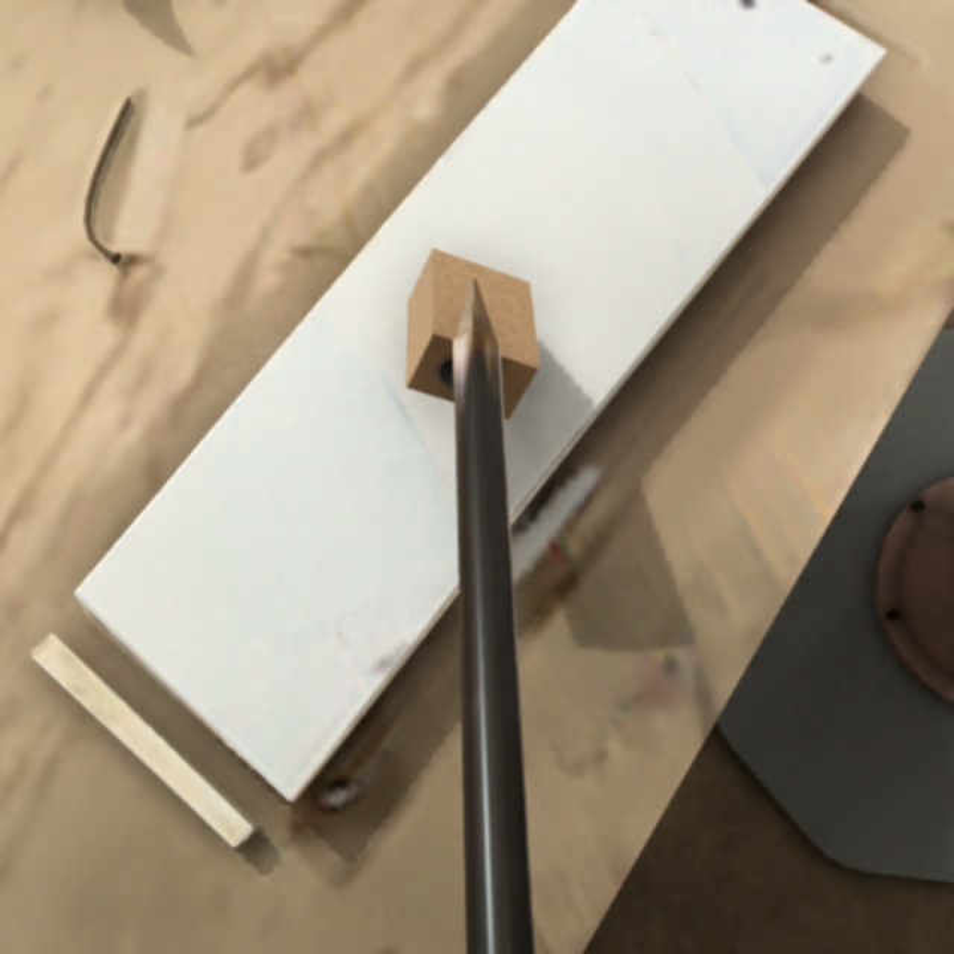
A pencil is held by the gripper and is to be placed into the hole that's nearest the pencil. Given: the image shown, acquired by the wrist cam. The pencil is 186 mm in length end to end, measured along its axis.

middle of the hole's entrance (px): (459, 373)
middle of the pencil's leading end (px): (474, 279)
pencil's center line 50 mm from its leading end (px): (483, 530)
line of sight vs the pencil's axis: 44 deg
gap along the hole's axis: 0.000 m
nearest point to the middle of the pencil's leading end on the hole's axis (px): (459, 374)
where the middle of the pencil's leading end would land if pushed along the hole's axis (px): (474, 278)
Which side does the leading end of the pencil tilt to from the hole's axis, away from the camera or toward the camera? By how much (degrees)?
toward, 11 deg
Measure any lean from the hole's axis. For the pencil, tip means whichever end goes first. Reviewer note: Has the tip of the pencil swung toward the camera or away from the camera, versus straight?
The tip has swung 11° toward the camera.
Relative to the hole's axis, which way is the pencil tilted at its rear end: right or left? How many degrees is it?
left, 1 deg
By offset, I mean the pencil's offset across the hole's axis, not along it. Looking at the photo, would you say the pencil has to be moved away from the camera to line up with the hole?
Yes
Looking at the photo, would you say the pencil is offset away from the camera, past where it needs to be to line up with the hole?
No
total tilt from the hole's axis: 11 deg
